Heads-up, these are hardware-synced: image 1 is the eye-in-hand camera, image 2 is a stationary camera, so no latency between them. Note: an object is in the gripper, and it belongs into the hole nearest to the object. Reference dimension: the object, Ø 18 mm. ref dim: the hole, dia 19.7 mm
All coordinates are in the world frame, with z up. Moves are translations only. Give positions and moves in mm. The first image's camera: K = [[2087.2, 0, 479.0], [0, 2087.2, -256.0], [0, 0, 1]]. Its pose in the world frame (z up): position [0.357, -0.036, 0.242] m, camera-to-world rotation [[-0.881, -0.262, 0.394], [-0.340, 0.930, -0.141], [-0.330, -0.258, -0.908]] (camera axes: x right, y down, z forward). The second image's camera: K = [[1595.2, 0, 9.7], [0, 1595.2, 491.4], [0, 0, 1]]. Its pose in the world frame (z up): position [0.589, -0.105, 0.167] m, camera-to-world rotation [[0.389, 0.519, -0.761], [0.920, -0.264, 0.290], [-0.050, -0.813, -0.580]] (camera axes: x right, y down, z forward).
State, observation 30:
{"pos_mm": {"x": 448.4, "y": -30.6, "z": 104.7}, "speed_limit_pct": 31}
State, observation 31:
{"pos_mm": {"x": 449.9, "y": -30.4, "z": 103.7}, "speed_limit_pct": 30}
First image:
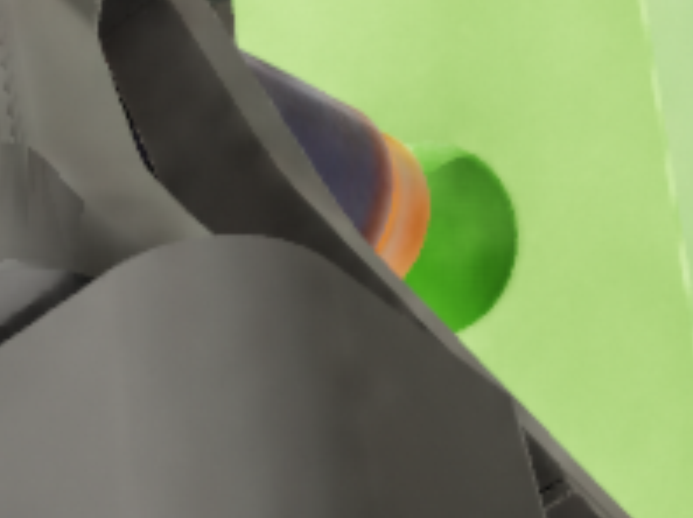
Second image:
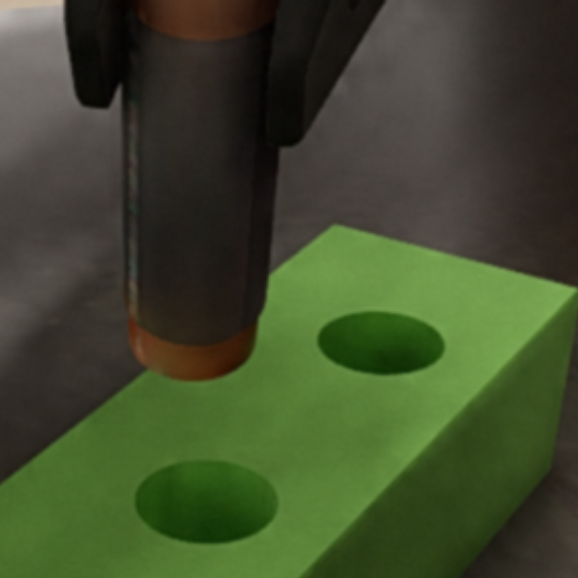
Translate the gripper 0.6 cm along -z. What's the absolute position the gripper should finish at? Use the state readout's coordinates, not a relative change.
{"x": 449.9, "y": -30.4, "z": 97.7}

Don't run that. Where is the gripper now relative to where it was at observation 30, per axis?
{"x": 1.5, "y": 0.2, "z": -1.0}

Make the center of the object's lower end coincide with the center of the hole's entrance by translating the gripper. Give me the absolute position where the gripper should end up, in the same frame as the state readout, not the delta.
{"x": 452.0, "y": -28.9, "z": 78.6}
